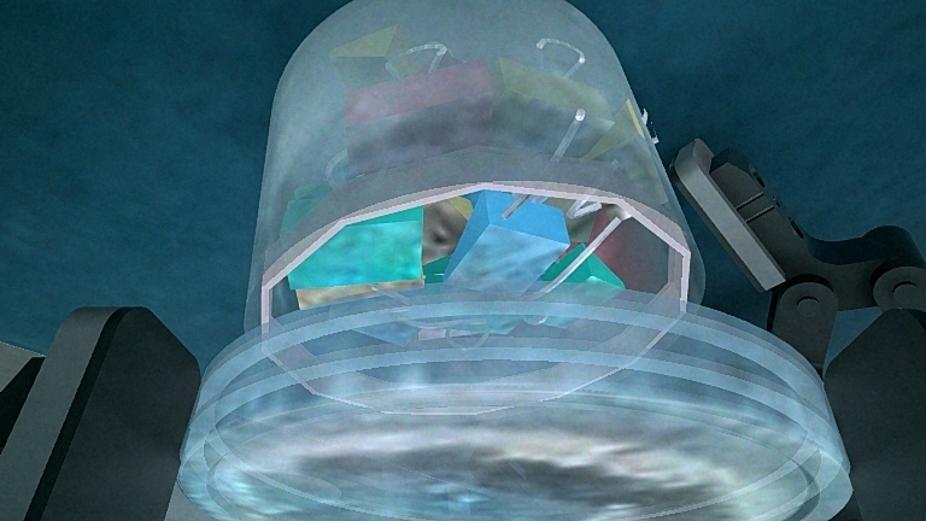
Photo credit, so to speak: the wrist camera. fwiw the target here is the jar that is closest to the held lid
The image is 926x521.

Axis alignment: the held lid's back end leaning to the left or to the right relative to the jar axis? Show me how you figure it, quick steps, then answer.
Leading end at [502, 443]
10 mm back along its center line: [502, 503]
If it were straight, that would be at [510, 503]
The difference has a component of 8.0 px to the left
At about 6.04 px/mm, that's 8.0 / 6.04 = 1.3 mm
Its back end leans asin(1.3 / 10) = 7° that way, so its leading end points to the right
Answer: Left
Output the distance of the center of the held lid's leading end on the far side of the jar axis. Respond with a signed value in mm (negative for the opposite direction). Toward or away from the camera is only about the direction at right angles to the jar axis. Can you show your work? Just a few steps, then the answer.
Leading end at [502, 443], jar at [477, 332]
Gap along the axis ≈ 29.3 mm
Pushed straight on, it lands at [482, 303]
Its miss has a component of 28.2 px nearer to the camera
Scale that way ≈ 2.41 px/mm
Offset = 28.2 / 2.41 = 11.7 mm
Answer: -11.7
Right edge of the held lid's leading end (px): [805, 443]
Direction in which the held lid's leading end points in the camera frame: [0.03, -0.80, 0.59]
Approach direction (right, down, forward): [-0.10, -0.80, 0.59]
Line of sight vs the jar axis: 61°
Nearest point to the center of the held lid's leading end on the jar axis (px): [494, 465]
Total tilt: 8°
